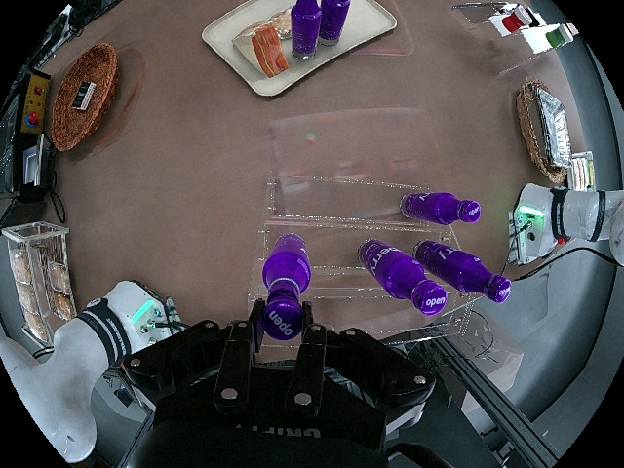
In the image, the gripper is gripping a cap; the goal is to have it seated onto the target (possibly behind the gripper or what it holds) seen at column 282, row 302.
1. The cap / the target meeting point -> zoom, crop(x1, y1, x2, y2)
crop(220, 260, 320, 360)
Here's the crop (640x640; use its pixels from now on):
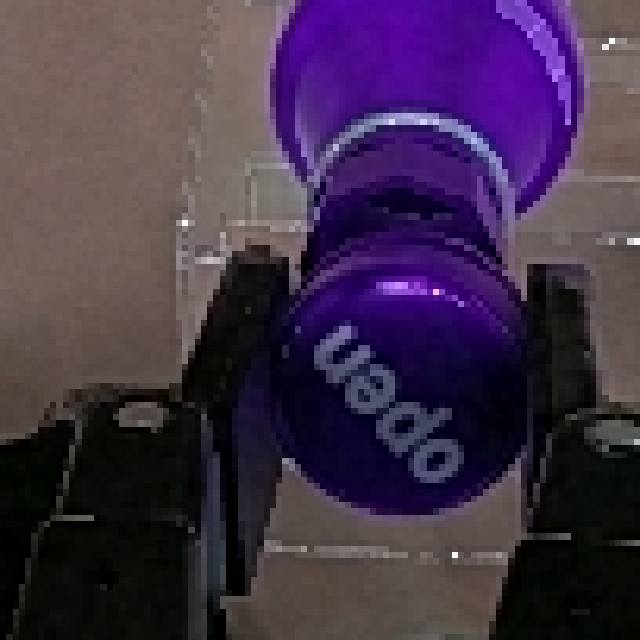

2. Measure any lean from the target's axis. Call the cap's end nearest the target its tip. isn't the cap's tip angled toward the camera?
no

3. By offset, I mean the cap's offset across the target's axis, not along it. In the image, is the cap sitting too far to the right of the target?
Yes

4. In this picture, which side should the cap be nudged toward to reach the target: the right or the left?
It should be nudged toward the left.

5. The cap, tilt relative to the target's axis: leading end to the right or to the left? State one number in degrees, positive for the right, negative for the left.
+3

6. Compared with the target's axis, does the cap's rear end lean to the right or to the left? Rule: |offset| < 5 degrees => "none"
none

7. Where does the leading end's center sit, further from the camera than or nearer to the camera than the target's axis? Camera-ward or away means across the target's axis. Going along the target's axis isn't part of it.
further

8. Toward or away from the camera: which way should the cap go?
Toward the camera
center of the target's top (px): (401, 268)
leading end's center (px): (410, 352)
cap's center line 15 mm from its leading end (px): (399, 393)
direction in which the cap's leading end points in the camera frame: [-0.04, 0.06, 1.00]
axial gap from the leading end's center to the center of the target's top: 7 mm
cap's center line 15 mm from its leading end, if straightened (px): (403, 420)
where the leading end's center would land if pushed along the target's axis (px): (413, 326)
